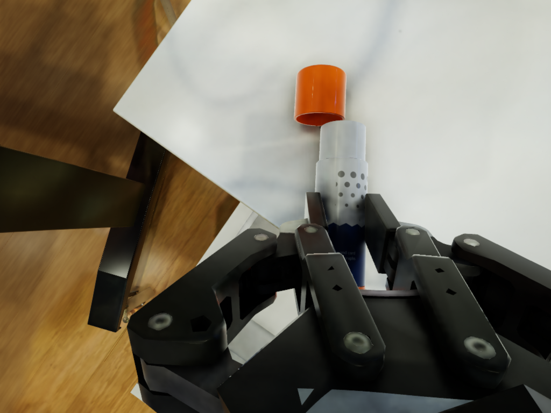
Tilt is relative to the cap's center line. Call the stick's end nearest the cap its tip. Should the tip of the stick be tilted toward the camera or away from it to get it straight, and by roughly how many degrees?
Toward the camera, 6°

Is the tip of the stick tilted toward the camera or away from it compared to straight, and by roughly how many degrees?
Away from the camera, 6°

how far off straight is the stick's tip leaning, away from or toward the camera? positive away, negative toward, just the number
+6°

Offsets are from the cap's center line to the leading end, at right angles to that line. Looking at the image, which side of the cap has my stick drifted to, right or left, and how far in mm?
Right, 12.8 mm

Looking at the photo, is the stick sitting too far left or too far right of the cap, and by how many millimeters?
Too far right, 12.8 mm
